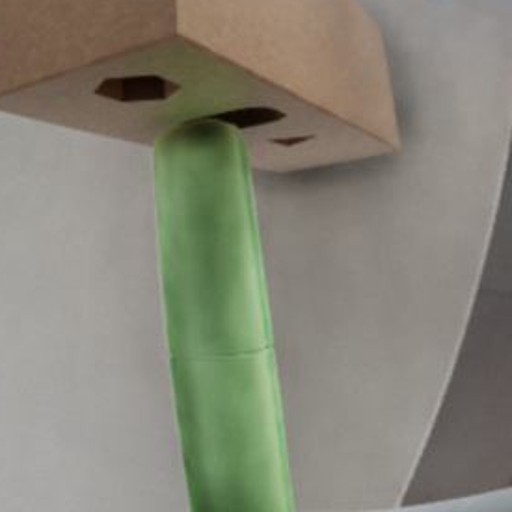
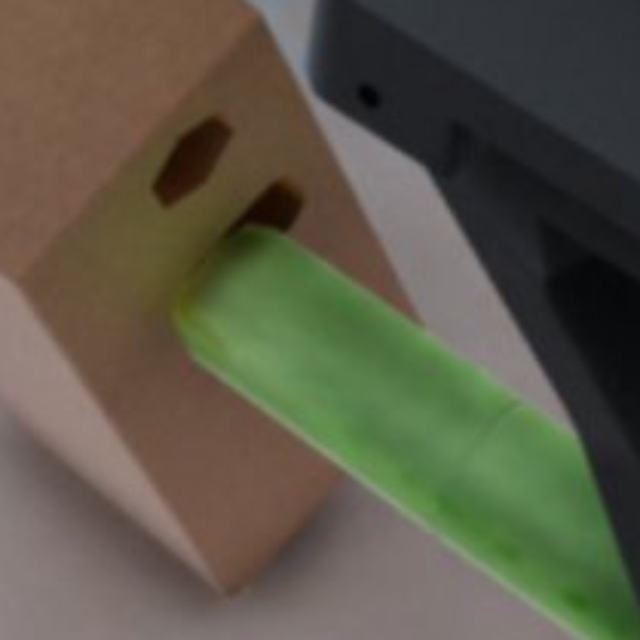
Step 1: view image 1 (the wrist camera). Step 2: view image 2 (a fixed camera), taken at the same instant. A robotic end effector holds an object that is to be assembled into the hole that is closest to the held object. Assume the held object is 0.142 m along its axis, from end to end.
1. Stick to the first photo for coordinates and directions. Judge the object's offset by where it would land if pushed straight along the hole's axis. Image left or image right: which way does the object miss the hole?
Image left

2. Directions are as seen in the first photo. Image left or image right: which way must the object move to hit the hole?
Image right

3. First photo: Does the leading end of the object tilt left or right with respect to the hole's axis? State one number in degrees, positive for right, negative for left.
-2

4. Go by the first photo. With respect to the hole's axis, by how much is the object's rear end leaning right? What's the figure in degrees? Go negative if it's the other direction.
2

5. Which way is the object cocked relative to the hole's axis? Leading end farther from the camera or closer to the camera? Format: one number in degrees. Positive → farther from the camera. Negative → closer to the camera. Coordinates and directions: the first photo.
3

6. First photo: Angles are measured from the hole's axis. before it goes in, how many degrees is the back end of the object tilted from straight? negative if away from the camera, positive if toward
+3°

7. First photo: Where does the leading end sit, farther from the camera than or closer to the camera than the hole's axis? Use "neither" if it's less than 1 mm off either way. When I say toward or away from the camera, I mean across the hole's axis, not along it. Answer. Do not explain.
neither
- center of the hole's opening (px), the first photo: (231,121)
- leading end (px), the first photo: (196,127)
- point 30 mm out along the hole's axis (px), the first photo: (246,298)
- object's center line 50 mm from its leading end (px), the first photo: (228,423)
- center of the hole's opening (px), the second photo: (243,247)
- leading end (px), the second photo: (209,275)
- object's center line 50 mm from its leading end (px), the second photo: (576,536)
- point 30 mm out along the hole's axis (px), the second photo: (452,414)
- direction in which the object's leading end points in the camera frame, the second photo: [-0.75, -0.53, 0.40]
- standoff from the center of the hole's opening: 0.7 mm
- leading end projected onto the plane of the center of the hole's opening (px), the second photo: (204,271)
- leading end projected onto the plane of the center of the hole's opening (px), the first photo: (196,123)
